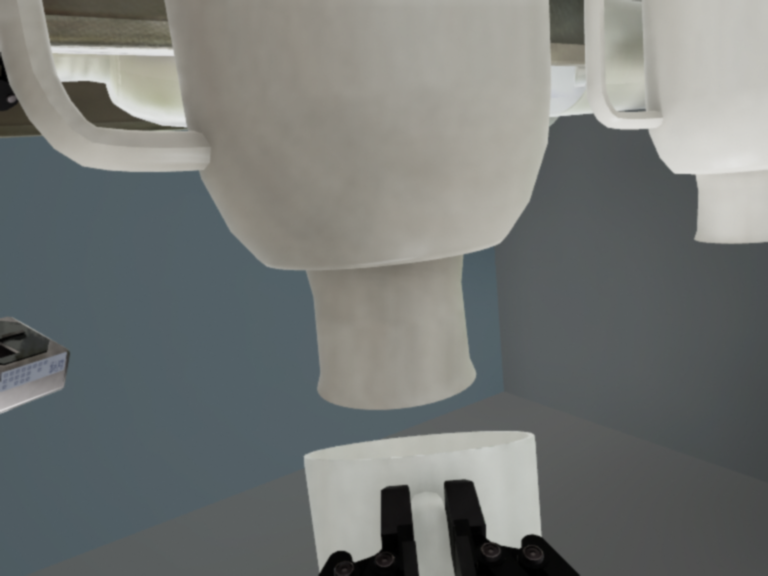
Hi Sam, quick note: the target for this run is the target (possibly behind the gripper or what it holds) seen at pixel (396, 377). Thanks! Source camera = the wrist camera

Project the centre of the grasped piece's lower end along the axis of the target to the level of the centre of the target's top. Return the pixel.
(411, 376)
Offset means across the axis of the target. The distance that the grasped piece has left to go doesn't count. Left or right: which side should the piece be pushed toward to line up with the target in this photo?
left
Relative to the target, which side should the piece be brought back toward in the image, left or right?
Left
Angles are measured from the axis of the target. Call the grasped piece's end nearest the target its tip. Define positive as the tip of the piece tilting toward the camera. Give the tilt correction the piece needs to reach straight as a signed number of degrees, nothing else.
21.2
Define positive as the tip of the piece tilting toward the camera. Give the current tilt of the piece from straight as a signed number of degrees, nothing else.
-21.2
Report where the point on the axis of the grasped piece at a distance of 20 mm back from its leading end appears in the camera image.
(423, 496)
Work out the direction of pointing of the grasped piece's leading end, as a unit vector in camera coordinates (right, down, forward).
[-0.09, -0.98, 0.18]
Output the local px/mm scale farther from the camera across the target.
0.9
